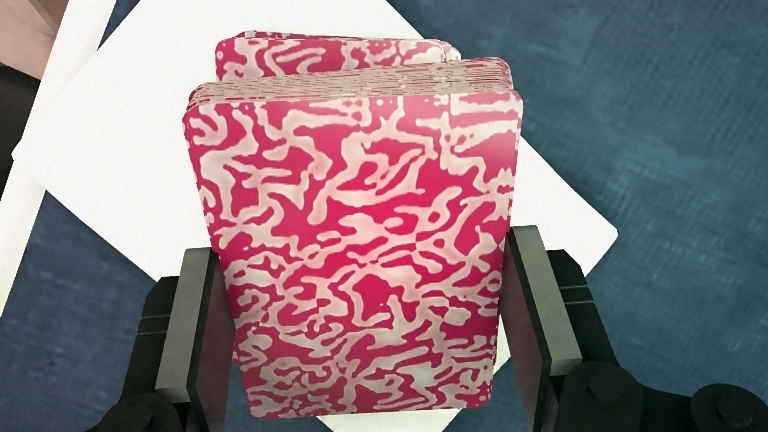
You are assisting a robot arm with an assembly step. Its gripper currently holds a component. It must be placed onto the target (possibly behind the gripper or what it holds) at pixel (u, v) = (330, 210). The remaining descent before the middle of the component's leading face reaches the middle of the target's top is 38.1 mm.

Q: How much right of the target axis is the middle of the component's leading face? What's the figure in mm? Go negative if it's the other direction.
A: 9
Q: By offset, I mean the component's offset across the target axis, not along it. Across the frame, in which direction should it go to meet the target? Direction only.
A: left
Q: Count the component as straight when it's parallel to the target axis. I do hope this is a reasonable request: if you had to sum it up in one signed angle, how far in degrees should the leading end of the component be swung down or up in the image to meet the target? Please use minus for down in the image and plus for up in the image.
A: -24.9°
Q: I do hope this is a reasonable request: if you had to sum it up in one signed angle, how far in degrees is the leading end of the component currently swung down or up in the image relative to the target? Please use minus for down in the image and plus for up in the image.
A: +24.9°
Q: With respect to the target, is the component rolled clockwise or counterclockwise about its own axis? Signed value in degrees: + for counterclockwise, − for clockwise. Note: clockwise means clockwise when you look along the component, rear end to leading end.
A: 5.7
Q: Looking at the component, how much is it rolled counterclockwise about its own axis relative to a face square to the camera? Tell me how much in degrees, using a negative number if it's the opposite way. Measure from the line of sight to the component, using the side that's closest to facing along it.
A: 2.1
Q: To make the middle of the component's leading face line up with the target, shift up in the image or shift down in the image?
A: Down
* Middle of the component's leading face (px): [367, 249]
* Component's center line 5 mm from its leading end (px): [367, 265]
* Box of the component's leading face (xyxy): [186, 54, 511, 388]
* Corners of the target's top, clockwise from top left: [212, 37], [447, 41], [435, 364], [224, 364]
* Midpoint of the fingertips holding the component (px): [365, 277]
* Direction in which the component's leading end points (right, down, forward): [-0.05, -0.63, 0.77]
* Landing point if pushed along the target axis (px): [363, 207]
